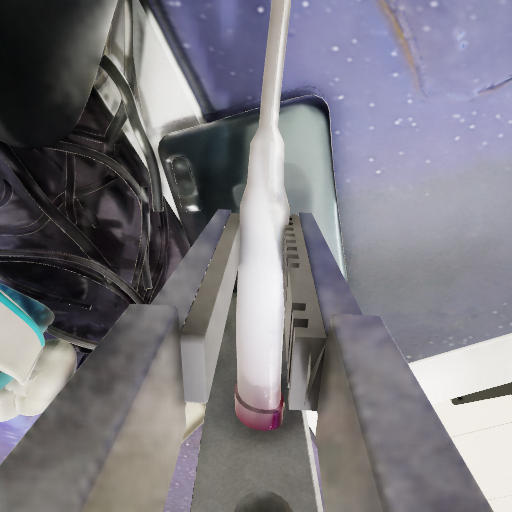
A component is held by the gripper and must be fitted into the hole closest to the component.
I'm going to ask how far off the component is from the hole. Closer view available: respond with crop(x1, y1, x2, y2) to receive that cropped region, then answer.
crop(100, 232, 380, 512)
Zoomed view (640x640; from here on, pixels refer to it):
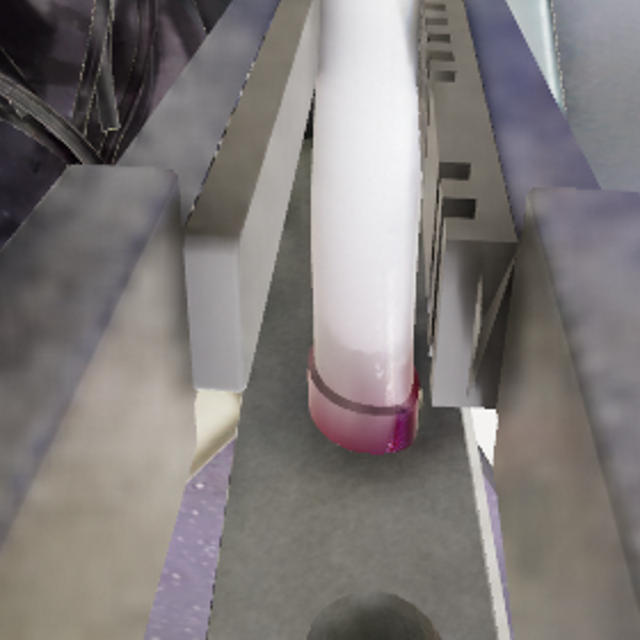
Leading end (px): [362, 411]
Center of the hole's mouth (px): [367, 400]
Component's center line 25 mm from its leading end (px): [369, 247]
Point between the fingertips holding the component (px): [374, 5]
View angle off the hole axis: 42°
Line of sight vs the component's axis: 48°
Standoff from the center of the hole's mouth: 4 mm
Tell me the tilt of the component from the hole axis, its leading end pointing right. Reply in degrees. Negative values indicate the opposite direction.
-16
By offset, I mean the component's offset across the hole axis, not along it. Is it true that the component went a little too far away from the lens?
No
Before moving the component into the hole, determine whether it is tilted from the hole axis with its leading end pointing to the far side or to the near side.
Near side
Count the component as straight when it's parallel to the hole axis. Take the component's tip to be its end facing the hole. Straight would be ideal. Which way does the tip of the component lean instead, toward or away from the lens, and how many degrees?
Toward the lens, 4°
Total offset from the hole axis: 5 mm
